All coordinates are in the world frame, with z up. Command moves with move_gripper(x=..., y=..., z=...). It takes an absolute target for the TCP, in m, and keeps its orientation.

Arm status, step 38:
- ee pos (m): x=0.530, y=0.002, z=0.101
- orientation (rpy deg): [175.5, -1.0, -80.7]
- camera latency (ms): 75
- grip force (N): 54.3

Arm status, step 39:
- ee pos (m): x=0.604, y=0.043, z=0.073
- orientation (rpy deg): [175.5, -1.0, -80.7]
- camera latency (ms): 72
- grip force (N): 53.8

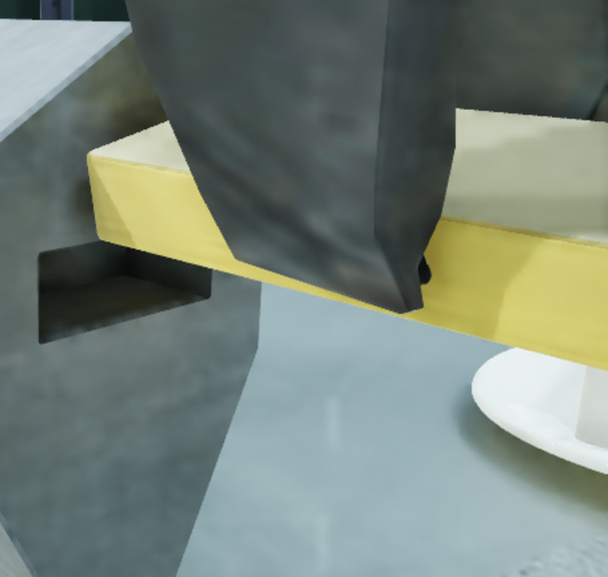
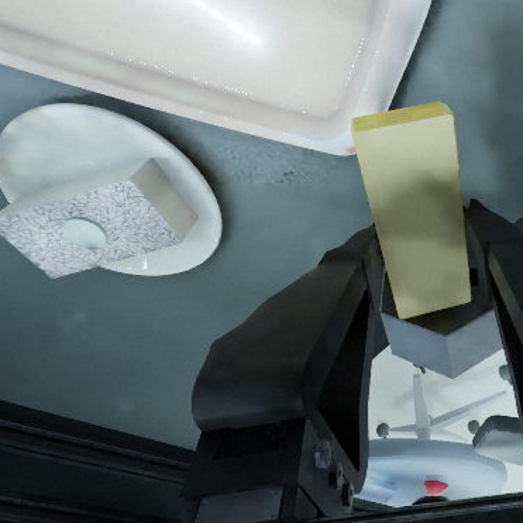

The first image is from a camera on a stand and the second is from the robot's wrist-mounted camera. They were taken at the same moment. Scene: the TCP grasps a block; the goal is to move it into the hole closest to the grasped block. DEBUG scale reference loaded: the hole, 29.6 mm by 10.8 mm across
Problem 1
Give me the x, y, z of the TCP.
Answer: x=0.604, y=0.043, z=0.073

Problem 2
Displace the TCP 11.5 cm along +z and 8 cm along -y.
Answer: move_gripper(x=0.604, y=-0.037, z=0.188)

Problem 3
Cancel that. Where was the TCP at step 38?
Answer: x=0.530, y=0.002, z=0.101

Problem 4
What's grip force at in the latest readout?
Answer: 53.8 N
